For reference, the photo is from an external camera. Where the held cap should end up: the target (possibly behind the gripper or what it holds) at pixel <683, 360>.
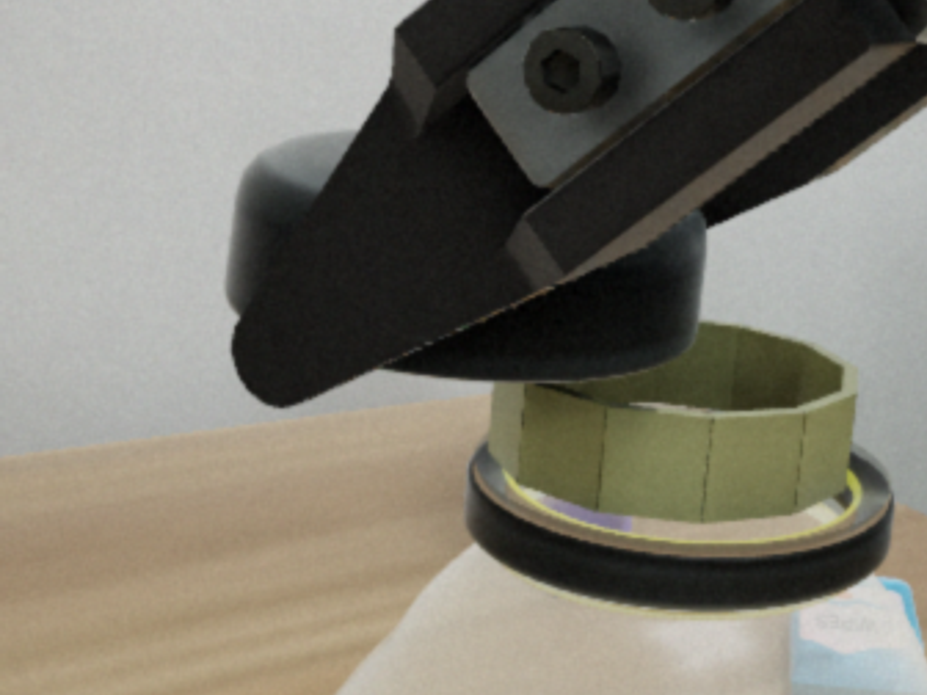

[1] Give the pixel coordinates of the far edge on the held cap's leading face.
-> [488, 256]
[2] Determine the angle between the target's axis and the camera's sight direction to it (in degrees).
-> 74.3°
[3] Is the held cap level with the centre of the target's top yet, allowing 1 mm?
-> No
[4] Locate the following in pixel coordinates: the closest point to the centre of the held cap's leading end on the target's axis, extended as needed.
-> [688, 307]
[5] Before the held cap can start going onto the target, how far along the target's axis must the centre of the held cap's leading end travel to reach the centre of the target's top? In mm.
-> 5 mm
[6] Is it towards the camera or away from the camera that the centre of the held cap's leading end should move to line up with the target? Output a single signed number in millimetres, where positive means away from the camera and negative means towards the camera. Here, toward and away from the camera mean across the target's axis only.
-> 7
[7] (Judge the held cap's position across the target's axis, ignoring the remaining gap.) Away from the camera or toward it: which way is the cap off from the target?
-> toward
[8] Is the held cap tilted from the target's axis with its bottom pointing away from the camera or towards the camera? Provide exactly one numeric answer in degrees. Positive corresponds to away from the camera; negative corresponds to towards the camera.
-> 1.5
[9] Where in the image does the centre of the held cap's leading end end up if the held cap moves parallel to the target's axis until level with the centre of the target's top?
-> [465, 367]
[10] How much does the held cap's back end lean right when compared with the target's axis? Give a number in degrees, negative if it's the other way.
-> 2.4
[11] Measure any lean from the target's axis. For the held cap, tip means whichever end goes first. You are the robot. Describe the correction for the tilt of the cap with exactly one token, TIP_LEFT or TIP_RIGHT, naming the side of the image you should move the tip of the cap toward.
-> TIP_RIGHT
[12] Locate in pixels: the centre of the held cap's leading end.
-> [469, 310]
